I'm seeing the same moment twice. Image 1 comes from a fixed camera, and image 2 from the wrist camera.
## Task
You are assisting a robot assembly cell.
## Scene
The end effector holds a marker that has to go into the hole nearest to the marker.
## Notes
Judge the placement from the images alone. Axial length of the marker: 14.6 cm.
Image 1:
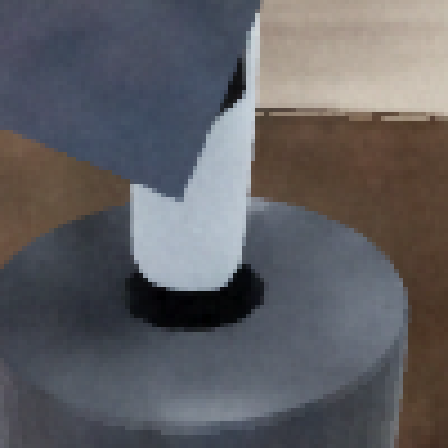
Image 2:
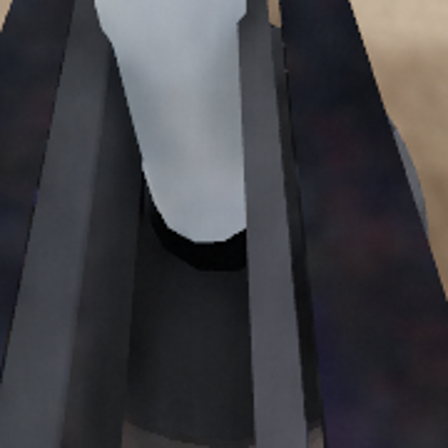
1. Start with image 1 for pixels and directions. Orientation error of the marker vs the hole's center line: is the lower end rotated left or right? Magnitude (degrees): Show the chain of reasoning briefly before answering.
Lower end at (186, 274)
10 mm back along its center line: (192, 151)
If it were straight, that would be at (179, 159)
The difference has a component of 13.5 px right
At about 12.98 px/mm, that's 13.5 / 12.98 = 1.0 mm
Its tail end leans asin(1.0 / 10) = 6° that way, so its lower end points left
Final answer: 6° left

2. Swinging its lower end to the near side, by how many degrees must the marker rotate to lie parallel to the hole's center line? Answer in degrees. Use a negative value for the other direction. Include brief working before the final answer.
If it were straight, the marker would be seen about 60° from end-on
It's seen about 70° from end-on
Its tail end leans 70 - 60 = 10° to the far side, so its lower end points to the near side
Final answer: -10

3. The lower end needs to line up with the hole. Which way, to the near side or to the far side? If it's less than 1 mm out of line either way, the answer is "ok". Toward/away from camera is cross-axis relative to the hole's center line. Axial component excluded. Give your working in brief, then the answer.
Image 1: lower end at (186, 274), hole at (193, 290)
Image 2: lower end at (210, 198), hole at (215, 197)
Let g be the gap along the axis, d the offset away from image 1's camera, and s the offset to the right in image 1
s ≈ -0.5 mm
In image 1 it looks 1.3 mm out along the axis: 0.86 g + 0.52 d = 1.3
In image 2 it looks -0.4 mm across the axis (right is positive): -0.91 d - 0.41 s = -0.4
Solving: g = 1.1 mm, d = 0.7 mm
Final answer: ok

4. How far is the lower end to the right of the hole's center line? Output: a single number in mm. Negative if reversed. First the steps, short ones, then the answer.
Lower end at (186, 274), hole at (193, 290)
Gap along the axis ≈ 1.1 mm
Pushed straight in, it lands at (186, 286)
Its miss has a component of 6.2 px left
Scale that way ≈ 12.35 px/mm
Offset = 6.2 / 12.35 = 0.5 mm
Final answer: -0.5

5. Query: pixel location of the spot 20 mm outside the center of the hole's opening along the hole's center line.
(176, 48)

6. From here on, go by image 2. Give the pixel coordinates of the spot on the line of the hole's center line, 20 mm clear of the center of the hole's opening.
(245, 75)

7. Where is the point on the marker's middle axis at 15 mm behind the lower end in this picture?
(190, 95)

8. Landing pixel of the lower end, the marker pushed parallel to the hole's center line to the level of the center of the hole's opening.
(209, 204)
